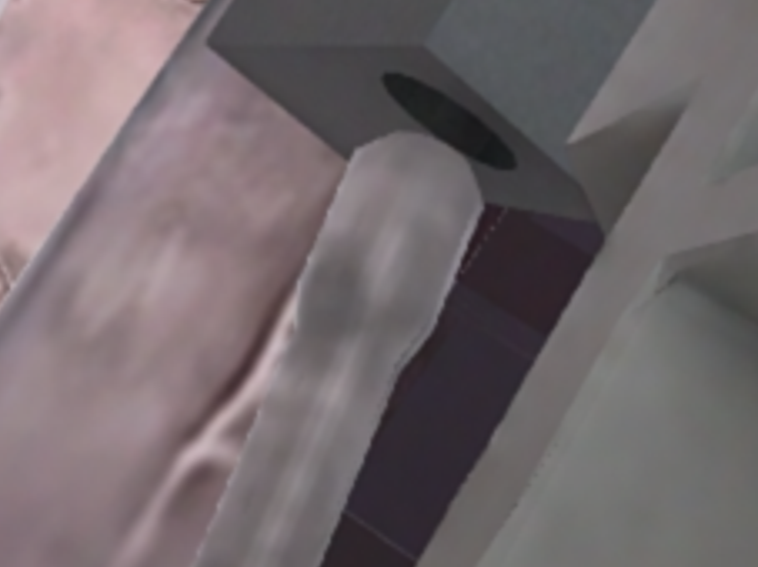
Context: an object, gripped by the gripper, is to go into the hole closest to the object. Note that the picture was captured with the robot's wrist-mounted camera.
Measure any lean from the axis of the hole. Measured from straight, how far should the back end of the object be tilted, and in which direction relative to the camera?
14°, away from the camera
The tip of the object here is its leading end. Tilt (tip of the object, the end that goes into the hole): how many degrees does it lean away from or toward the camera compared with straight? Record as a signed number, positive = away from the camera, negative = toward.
14°
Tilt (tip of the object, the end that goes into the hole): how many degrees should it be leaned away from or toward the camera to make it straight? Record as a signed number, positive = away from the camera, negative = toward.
-14°
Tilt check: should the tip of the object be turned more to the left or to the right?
right
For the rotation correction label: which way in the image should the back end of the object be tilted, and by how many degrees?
Left, 11°
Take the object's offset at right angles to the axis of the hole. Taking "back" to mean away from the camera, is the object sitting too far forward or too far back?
too far forward
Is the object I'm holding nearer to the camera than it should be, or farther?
It's nearer than it should be.
